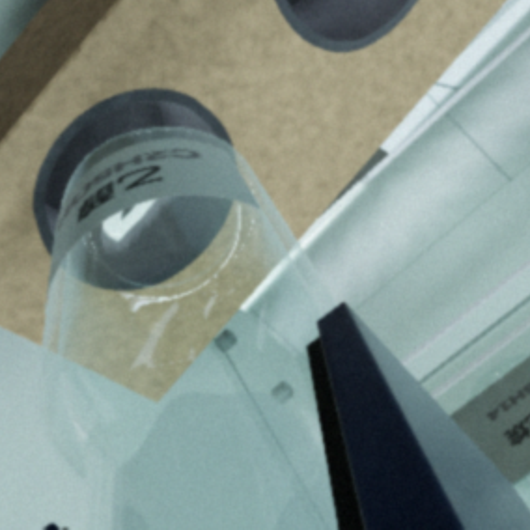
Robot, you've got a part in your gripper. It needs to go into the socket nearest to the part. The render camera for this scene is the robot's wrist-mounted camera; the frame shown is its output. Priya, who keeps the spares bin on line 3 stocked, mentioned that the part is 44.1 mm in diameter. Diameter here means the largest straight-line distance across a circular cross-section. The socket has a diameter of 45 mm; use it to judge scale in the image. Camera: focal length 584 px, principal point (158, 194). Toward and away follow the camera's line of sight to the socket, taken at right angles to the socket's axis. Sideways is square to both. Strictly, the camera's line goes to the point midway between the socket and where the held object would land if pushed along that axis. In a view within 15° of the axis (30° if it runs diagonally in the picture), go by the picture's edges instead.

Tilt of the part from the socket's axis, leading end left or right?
Right
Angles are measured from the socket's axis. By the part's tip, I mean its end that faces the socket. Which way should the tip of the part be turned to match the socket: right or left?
Left
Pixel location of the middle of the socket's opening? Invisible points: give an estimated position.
(142, 196)
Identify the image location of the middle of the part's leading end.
(161, 219)
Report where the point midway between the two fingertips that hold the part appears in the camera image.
(252, 520)
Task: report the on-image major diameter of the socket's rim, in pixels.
194 px
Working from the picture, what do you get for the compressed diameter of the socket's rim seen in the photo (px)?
164 px
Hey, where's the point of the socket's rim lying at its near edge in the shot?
(80, 129)
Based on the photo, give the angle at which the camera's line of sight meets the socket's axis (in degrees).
33 degrees
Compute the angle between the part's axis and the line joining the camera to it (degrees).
28 degrees
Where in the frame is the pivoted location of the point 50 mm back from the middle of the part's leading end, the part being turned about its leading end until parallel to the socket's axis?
(298, 366)
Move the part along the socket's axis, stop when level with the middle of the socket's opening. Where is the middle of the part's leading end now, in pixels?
(143, 199)
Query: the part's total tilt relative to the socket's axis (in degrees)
17 degrees
